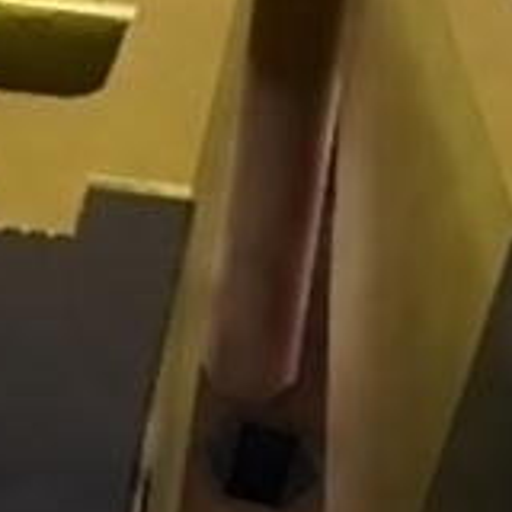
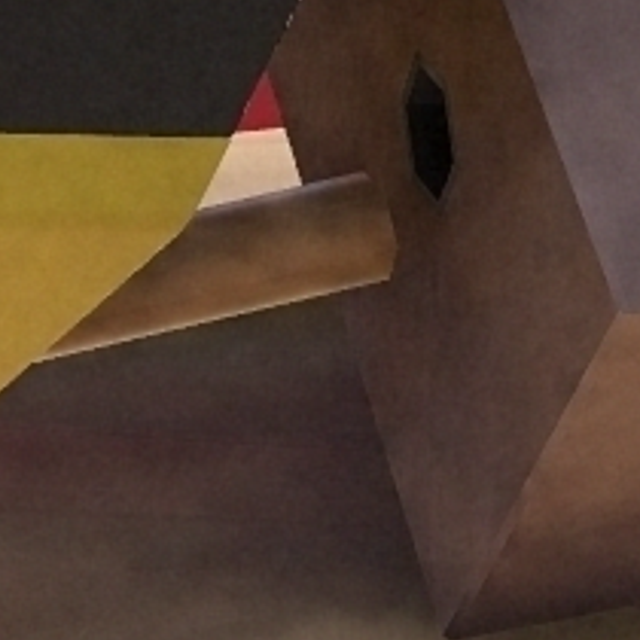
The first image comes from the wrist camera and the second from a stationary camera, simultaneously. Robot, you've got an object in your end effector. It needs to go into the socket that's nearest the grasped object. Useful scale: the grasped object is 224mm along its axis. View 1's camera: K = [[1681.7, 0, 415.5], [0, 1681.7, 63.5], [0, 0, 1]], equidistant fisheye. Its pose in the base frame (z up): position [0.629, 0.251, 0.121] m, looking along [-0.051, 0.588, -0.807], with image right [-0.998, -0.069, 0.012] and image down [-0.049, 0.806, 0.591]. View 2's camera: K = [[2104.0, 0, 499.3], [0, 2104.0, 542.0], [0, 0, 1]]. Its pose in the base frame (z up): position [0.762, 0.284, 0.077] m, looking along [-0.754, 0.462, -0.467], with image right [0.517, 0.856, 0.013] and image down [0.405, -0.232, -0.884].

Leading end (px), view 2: (376, 225)
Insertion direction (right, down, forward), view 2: [0.93, -0.17, 0.34]
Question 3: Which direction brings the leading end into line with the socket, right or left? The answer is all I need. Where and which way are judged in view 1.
Right
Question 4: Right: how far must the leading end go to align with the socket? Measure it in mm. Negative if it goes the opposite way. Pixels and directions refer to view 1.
3
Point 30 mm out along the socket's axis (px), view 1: (333, 191)
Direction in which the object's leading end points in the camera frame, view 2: [0.90, -0.27, 0.35]
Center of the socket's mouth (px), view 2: (429, 133)
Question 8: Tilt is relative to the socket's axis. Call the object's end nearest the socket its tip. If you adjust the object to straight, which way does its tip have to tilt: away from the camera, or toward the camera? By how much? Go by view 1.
Away from the camera, 4 degrees
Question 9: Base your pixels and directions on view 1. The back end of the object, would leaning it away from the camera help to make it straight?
No
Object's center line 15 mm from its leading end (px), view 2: (175, 271)
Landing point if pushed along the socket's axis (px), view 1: (238, 409)
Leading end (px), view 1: (247, 370)
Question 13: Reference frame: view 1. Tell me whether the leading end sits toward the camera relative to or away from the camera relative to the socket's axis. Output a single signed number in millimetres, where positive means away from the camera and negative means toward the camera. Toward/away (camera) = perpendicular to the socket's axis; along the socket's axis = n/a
5
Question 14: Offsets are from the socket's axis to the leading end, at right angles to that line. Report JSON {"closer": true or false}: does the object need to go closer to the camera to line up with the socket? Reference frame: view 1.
{"closer": true}
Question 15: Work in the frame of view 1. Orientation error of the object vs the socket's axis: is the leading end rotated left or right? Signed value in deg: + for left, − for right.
-4
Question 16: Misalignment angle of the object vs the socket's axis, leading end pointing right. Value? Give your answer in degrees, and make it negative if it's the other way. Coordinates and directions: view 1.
4
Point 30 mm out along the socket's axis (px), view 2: (8, 178)
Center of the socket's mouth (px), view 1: (262, 464)
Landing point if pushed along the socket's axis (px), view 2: (440, 217)
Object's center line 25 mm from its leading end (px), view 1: (283, 116)
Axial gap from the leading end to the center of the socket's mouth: 5 mm
